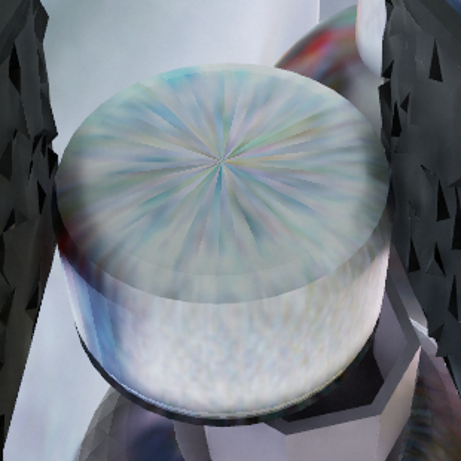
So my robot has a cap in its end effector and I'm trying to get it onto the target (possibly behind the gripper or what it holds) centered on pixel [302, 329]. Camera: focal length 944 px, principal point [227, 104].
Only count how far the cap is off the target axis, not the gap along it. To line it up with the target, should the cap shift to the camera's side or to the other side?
the other side
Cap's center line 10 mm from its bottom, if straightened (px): [223, 220]

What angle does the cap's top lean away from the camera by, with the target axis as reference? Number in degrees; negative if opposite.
-1
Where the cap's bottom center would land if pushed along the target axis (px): [230, 351]
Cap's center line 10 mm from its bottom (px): [223, 222]
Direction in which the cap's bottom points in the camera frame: [0.03, 0.75, 0.67]
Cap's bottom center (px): [226, 285]
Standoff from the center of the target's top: 11.6 mm
